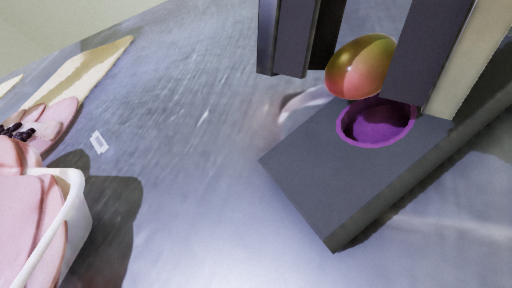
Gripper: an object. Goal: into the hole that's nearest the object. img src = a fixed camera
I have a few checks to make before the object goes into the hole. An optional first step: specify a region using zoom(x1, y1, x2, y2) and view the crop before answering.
zoom(300, 10, 460, 170)
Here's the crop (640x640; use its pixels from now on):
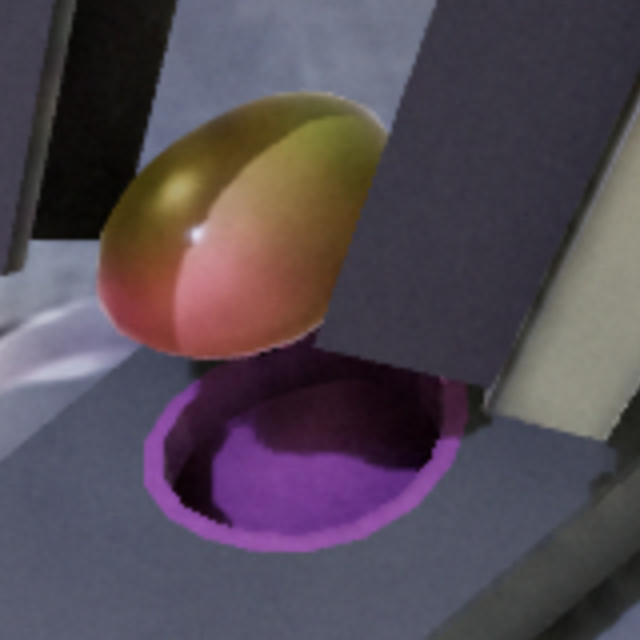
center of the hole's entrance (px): (298, 426)
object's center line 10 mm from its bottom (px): (232, 138)
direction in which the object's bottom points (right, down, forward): [0.44, 0.50, 0.74]
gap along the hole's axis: 18 mm
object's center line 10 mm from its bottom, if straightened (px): (234, 131)
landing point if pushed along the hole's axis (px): (268, 424)
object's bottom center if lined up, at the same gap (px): (285, 256)

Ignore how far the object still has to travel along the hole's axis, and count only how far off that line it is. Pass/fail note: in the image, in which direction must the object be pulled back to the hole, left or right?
Right

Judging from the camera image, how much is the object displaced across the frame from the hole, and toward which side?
2 mm toward the left

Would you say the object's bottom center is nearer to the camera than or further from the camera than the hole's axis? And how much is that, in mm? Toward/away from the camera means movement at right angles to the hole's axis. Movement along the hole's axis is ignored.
further, 1 mm

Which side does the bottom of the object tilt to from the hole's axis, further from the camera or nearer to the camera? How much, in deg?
further, 4 degrees

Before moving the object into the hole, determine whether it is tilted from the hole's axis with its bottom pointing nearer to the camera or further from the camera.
further
